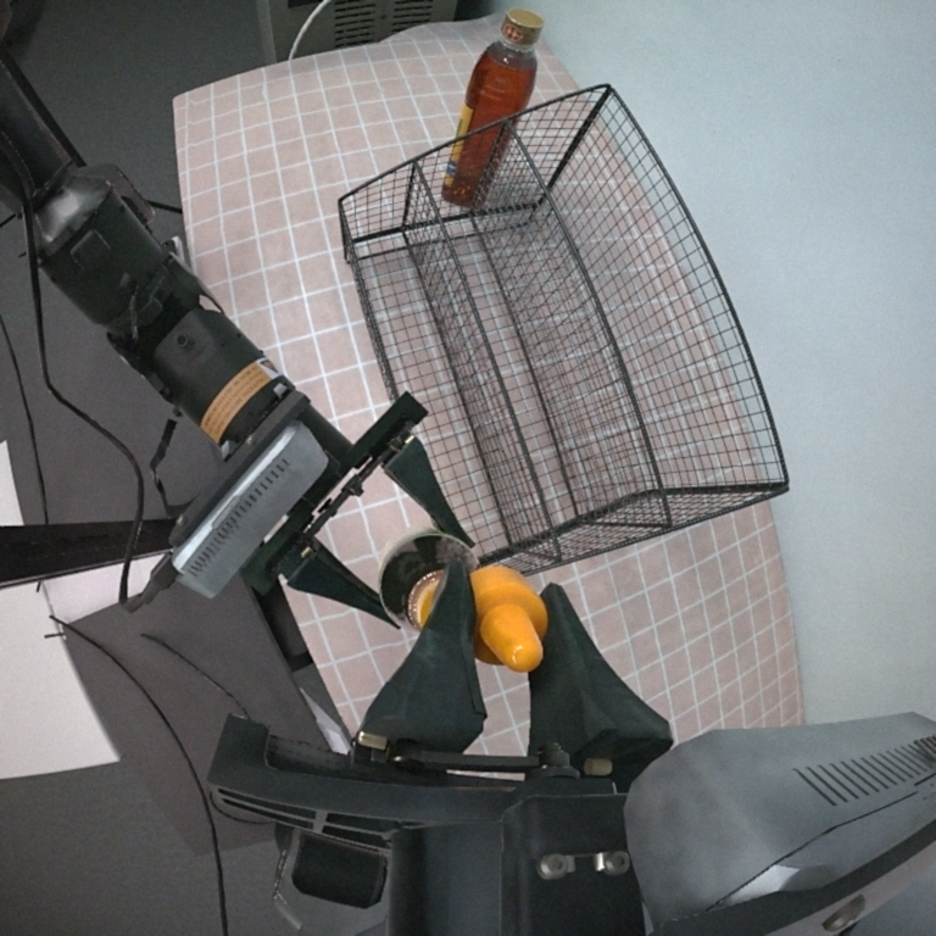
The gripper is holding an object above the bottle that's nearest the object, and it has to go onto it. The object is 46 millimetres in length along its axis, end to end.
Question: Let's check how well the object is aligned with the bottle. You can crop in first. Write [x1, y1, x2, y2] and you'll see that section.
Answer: [390, 510, 600, 720]
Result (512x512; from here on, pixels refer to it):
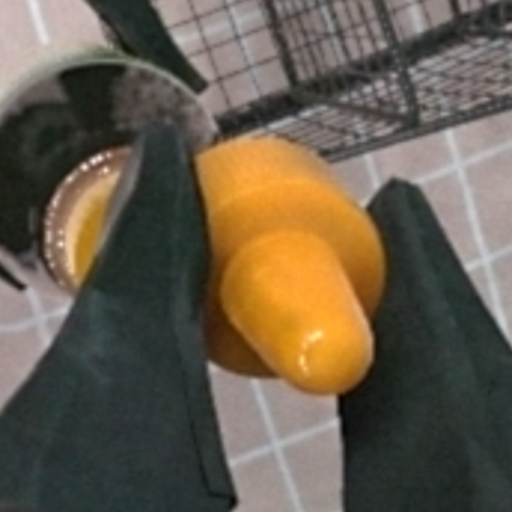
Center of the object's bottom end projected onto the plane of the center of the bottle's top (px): (233, 222)
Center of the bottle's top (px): (153, 260)
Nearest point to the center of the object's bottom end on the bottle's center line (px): (166, 279)
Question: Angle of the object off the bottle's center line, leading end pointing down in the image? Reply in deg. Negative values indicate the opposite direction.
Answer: -7
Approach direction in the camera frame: [-0.19, 0.08, 0.98]
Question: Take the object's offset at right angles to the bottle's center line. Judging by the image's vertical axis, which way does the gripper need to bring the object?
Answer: Down
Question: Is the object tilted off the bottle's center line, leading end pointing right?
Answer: Yes
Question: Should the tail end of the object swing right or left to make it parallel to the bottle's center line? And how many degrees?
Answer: Right, 3°
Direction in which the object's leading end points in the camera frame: [-0.14, -0.04, 0.99]
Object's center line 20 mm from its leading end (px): (281, 285)
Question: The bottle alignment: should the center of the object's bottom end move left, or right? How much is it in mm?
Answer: Left, 12.9 mm
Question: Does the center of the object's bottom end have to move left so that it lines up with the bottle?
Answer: Yes
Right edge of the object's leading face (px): (354, 233)
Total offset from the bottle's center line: 14.2 mm
